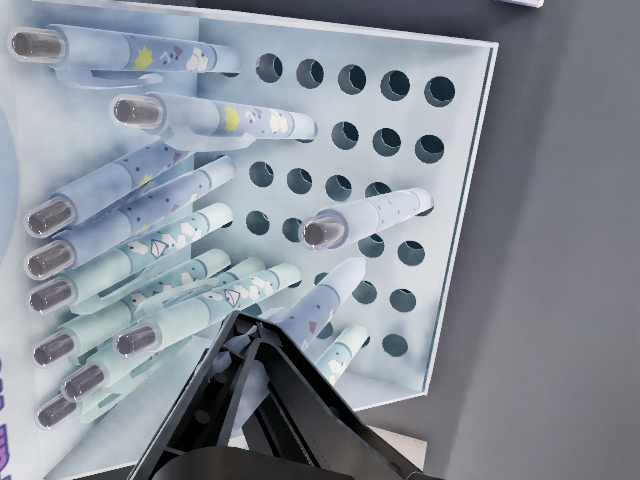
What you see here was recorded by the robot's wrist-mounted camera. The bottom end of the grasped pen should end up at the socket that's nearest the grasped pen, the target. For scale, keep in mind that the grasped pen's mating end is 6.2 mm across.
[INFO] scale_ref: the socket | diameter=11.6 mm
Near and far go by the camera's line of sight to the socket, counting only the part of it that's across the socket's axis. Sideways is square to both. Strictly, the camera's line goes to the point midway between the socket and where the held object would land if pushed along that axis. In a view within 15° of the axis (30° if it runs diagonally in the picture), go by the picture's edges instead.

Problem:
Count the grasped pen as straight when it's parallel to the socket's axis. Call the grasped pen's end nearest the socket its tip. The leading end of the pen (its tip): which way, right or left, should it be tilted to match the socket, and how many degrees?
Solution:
Left, 5°

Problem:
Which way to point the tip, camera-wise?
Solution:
Toward the camera.

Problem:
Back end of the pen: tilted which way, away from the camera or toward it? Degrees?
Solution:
Toward the camera, 5°
